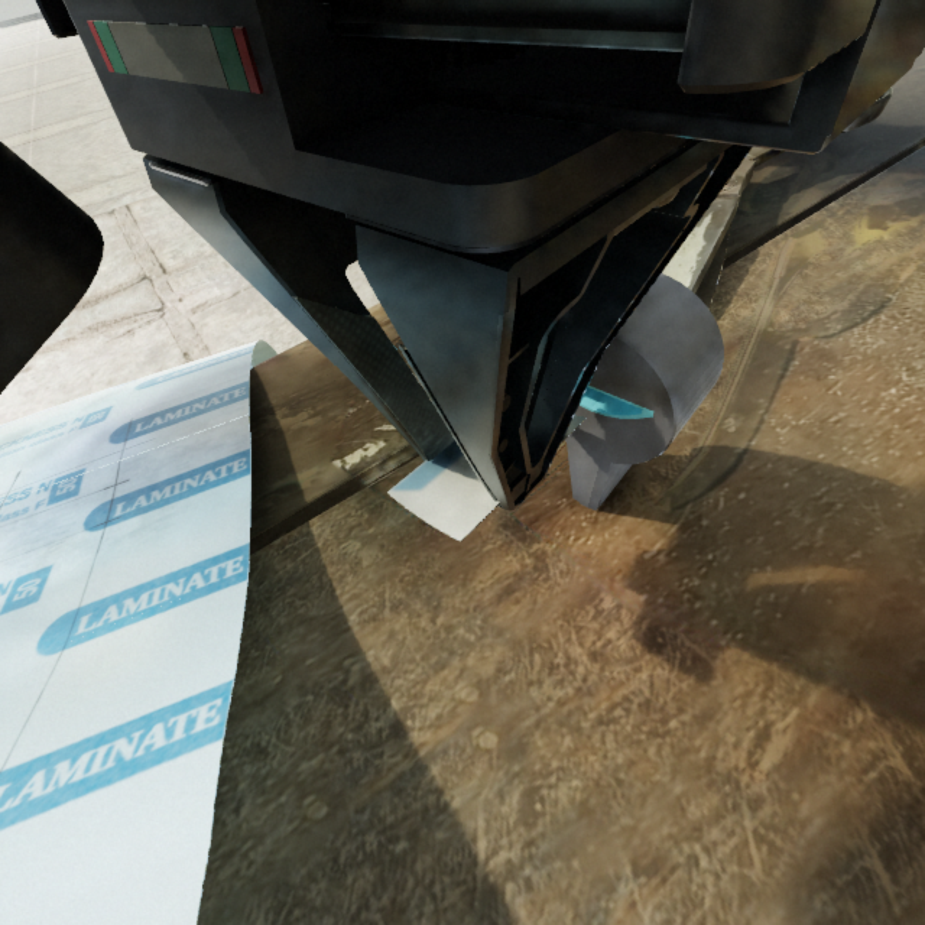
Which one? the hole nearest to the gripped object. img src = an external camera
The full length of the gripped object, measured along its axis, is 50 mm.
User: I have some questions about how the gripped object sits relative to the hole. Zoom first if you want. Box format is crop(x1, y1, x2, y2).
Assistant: crop(380, 280, 710, 610)
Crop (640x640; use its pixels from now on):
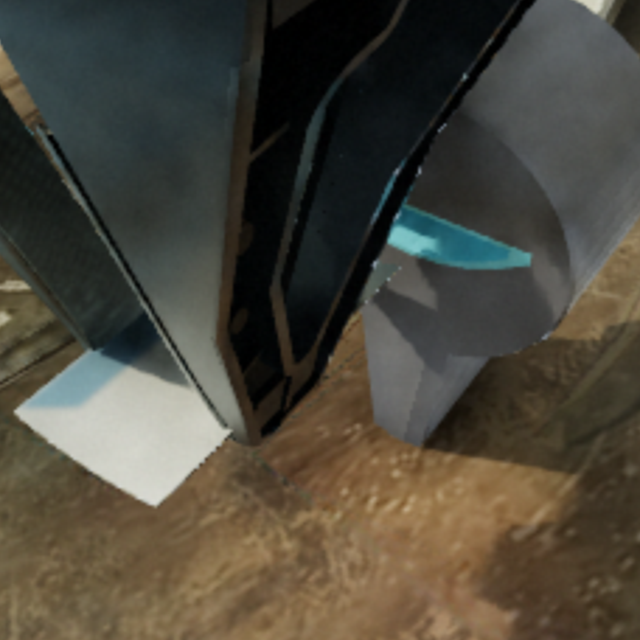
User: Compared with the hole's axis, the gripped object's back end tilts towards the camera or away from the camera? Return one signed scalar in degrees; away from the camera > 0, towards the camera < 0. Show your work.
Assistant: Leading end at x=329, y=240
50 mm back along its center line: x=82, y=461
If it were straight, that would be at x=91, y=490
The difference has a component of 12.8 px towards the camera
At about 2.76 px/mm, that's 12.8 / 2.76 = 4.6 mm
Its back end leans asin(4.6 / 50) = 5° that way, so its leading end points away from the camera
So: -5
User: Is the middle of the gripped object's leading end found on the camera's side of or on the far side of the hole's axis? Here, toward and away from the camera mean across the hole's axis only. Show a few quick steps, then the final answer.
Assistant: Leading end at x=329, y=240, hole at x=410, y=230
Gap along the axis ≈ 4.6 mm
Pushed straight in, it lands at x=348, y=221
Its miss has a component of 34.8 px away from the camera
Scale that way ≈ 4.7 px/mm
Offset = 34.8 / 4.7 = 7.4 mm
So: far side
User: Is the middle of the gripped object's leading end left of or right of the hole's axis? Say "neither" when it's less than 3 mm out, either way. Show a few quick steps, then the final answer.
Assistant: Leading end at x=329, y=240, hole at x=410, y=230
Gap along the axis ≈ 4.6 mm
Pushed straight in, it lands at x=348, y=221
Its miss has a component of 52.5 px left
Scale that way ≈ 7.28 px/mm
Offset = 52.5 / 7.28 = 7.2 mm
So: left
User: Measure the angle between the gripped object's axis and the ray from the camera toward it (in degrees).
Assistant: 48
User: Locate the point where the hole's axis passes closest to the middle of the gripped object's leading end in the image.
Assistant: x=392, y=251
